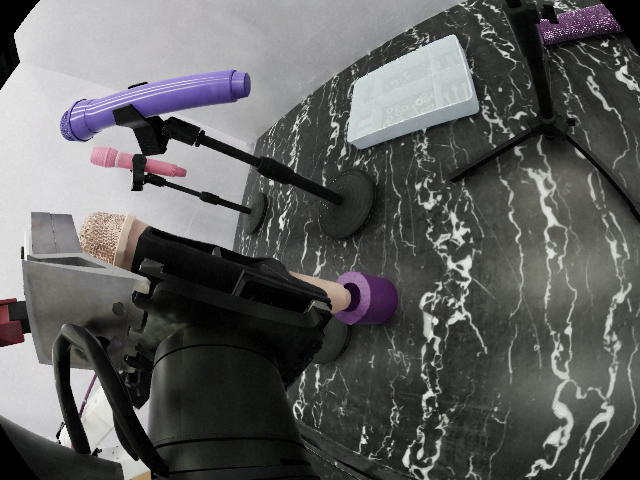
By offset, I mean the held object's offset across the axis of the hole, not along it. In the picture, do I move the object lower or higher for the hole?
Move it higher in the picture.
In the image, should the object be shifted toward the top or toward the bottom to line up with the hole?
Toward the top
